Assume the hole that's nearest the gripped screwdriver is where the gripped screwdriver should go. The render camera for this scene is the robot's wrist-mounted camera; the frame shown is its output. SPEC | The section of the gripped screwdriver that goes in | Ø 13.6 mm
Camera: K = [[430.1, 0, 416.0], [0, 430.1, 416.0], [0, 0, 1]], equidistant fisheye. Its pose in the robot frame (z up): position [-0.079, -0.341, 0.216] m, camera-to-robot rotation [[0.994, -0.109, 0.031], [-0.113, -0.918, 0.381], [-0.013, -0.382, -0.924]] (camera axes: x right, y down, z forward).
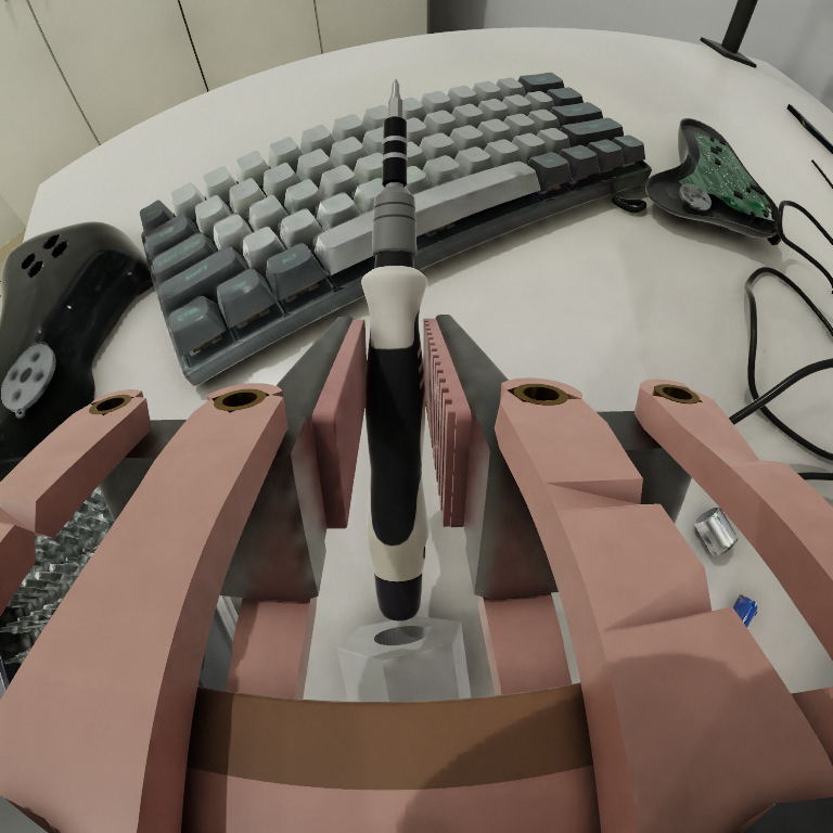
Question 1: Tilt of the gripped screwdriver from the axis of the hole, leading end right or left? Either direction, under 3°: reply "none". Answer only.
left
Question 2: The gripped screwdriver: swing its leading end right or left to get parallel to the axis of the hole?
right
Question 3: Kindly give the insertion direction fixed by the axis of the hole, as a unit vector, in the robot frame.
[0.03, -0.97, -0.23]
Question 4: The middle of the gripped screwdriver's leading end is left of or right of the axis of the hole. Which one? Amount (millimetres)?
0.5 mm right
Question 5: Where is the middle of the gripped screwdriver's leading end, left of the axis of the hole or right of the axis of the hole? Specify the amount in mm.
0.5 mm right
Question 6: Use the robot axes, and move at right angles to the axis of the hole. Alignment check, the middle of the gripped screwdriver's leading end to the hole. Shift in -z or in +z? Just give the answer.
+z
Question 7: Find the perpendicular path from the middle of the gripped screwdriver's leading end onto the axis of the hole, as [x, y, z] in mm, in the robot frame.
[-0.3, -0.5, 1.9]
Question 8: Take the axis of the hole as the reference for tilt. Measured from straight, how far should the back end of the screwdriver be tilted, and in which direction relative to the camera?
16°, away from the camera
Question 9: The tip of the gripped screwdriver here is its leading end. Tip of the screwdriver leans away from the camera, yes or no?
Yes
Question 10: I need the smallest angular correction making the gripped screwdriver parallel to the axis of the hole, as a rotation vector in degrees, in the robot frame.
[-15, -2, 7]
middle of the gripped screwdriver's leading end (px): [399, 615]
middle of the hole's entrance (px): [401, 635]
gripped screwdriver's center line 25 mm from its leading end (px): [397, 536]
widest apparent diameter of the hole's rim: 55 px
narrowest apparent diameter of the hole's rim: 18 px
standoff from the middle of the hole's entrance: 5.7 mm
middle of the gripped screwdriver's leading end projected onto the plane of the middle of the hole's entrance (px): [402, 632]
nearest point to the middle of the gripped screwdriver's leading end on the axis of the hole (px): [398, 617]
